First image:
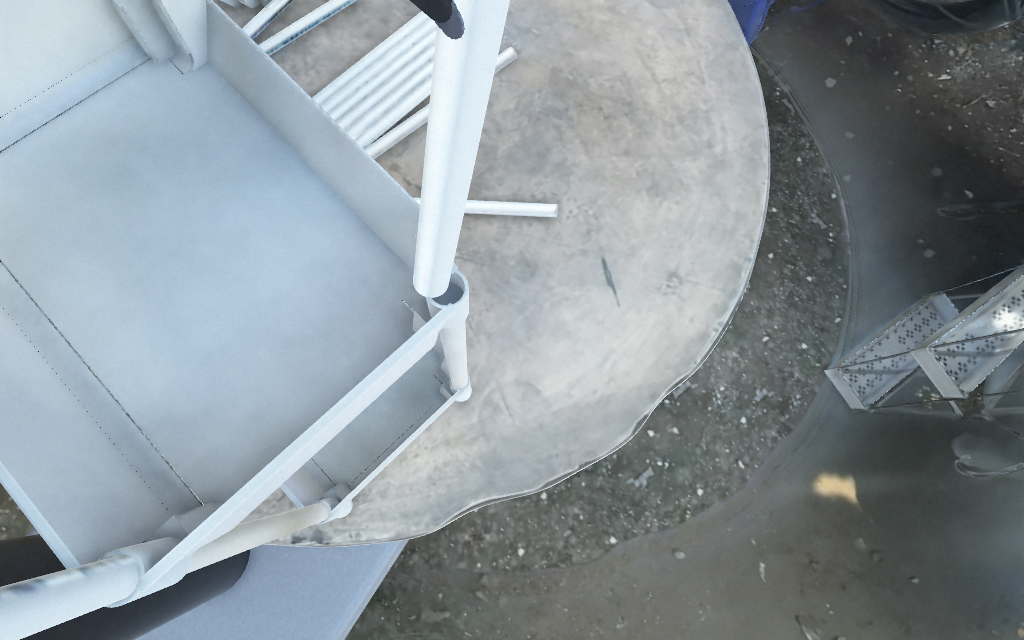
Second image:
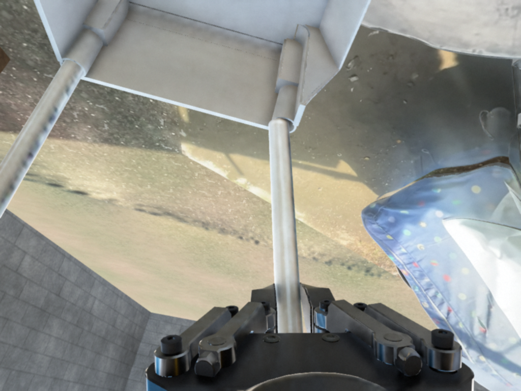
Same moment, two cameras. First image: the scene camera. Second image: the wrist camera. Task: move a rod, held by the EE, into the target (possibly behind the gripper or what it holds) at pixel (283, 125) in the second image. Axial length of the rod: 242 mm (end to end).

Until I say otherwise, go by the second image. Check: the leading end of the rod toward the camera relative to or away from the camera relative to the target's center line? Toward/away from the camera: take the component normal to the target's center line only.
toward

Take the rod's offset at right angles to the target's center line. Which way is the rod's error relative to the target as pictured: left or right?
Left

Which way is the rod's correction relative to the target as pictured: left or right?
Right

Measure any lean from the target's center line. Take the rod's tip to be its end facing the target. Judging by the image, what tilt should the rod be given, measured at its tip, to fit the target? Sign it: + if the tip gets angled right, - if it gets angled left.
13°

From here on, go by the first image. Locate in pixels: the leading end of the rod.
x=430, y=282

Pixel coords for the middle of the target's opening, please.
x=446, y=287

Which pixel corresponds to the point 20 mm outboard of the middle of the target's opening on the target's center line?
x=443, y=270

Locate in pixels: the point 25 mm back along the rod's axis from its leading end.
x=436, y=248

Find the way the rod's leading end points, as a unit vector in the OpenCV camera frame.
[-0.21, 0.43, 0.88]

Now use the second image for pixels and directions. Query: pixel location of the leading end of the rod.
x=278, y=124

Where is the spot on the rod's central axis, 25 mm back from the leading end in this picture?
x=280, y=154

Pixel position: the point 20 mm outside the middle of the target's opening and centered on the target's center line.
x=278, y=148

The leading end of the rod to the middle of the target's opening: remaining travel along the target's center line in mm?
3.9 mm

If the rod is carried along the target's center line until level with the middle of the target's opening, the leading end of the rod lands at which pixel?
x=279, y=119

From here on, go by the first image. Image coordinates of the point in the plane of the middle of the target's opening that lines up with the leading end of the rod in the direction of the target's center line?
x=431, y=285

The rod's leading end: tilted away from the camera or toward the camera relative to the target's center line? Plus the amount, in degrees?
9° toward

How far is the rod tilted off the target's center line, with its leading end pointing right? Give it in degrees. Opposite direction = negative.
-10
